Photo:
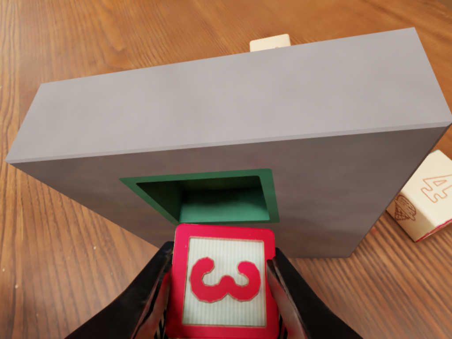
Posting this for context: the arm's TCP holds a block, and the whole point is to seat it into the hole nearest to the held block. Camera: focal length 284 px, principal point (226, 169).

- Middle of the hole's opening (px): (211, 203)
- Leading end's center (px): (221, 238)
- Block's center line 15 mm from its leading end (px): (219, 284)
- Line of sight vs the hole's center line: 69 degrees
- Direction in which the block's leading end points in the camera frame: [0.03, -0.88, 0.47]
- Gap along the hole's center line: 8.0 mm
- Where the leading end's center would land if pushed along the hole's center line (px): (222, 215)
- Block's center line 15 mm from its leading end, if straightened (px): (218, 284)
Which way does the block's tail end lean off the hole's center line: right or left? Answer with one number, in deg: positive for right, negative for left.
1
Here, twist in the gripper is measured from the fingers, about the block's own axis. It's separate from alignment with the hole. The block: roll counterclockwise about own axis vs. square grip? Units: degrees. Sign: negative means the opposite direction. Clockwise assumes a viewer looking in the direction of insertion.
-6
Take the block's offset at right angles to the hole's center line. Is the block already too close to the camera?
No
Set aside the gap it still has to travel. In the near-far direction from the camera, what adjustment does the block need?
Move it nearer the camera.
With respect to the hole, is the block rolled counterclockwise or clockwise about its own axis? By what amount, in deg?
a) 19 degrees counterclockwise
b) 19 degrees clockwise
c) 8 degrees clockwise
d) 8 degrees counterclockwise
b
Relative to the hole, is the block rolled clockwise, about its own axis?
Yes
